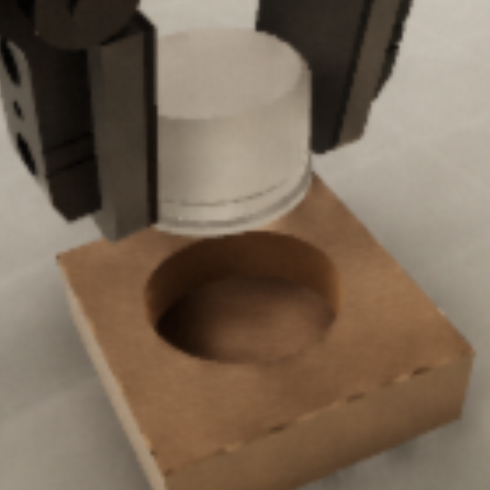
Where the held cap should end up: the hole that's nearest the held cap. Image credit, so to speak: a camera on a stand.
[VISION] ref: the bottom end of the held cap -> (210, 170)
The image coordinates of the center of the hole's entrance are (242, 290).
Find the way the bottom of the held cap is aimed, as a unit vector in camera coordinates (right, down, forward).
[0.00, 0.57, 0.82]
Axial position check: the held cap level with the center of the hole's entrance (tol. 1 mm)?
no
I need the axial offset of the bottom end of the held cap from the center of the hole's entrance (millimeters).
23.9
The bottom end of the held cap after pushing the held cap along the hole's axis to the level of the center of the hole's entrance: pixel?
(220, 282)
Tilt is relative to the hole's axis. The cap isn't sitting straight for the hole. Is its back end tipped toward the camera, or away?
Toward
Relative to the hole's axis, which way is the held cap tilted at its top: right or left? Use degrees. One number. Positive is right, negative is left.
2
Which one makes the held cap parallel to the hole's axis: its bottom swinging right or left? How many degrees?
2° right
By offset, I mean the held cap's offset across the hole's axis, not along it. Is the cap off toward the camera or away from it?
away
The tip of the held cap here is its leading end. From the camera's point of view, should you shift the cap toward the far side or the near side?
The near side
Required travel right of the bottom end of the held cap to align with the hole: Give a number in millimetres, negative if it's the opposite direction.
3.7
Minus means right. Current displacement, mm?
3.7 mm
